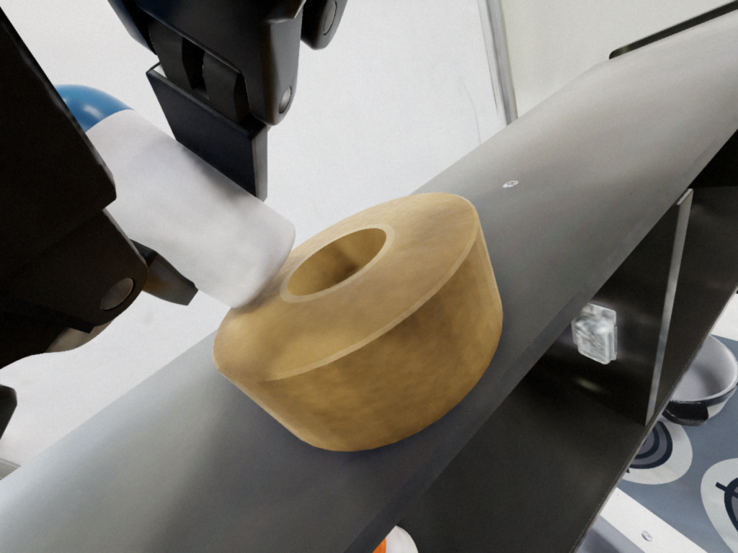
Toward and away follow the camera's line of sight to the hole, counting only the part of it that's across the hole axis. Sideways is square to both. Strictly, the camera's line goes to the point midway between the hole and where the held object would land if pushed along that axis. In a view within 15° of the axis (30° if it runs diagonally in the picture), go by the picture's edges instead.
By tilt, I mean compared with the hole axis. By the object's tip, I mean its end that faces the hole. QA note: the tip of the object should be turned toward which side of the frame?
Left

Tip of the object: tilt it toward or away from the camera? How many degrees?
Toward, 7°

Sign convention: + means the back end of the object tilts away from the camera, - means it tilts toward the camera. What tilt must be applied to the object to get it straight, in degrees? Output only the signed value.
+7

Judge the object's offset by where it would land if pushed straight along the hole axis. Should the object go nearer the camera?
Yes

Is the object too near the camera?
No

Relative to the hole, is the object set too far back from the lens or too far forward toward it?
Too far back from the lens, 14.9 mm.

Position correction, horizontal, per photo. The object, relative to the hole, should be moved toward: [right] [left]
Right
